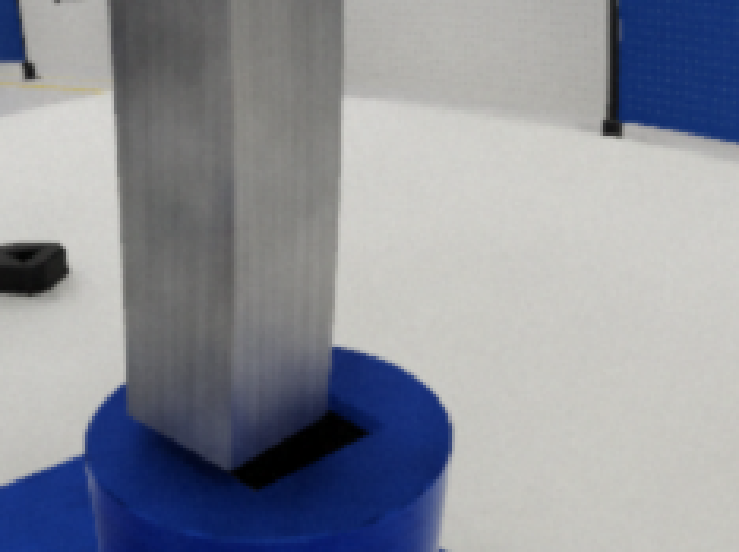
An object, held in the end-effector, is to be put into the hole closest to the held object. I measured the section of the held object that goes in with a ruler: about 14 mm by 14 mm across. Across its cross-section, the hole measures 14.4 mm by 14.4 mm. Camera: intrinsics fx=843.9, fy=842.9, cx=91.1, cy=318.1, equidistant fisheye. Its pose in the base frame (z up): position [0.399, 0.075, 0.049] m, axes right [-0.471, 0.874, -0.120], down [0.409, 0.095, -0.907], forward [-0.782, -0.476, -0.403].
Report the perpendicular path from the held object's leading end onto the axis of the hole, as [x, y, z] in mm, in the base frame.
[-2.2, 3.4, 0.0]
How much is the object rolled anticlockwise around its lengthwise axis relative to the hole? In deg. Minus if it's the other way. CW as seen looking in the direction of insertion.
9.4
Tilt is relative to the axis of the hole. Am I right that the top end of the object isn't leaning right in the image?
No
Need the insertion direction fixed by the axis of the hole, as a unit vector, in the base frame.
[0.00, 0.00, -1.00]
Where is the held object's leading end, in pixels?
(227, 418)
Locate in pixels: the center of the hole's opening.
(268, 422)
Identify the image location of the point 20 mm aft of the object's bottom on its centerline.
(229, 217)
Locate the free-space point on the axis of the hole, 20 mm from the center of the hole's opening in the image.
(260, 225)
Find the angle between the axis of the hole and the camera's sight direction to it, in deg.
58.2°
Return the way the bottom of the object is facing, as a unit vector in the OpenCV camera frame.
[0.06, 0.91, 0.41]
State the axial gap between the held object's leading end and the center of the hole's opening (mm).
1.2 mm
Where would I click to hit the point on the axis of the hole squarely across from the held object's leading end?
(267, 411)
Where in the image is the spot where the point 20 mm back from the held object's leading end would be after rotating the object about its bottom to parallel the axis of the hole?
(214, 218)
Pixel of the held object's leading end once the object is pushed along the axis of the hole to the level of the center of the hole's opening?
(227, 429)
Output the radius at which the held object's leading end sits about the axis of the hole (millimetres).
4.0 mm
